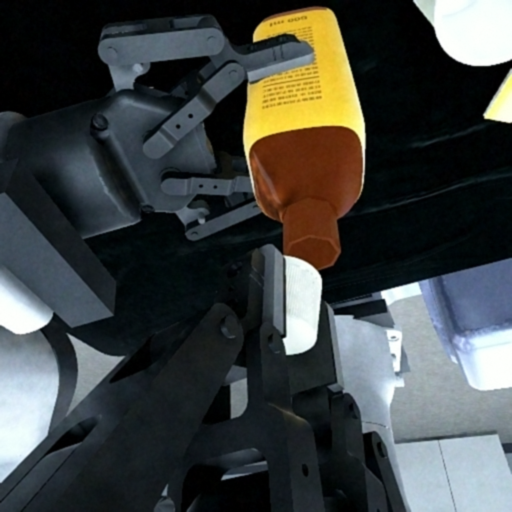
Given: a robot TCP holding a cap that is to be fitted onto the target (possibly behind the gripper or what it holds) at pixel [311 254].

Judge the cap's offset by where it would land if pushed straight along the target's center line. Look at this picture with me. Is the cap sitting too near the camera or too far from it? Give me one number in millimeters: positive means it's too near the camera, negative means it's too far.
-1.0 mm
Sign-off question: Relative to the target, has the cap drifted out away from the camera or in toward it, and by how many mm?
Out away from the camera, 1.0 mm
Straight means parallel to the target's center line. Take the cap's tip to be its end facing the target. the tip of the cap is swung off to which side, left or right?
right
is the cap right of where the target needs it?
no
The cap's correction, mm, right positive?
11.1 mm
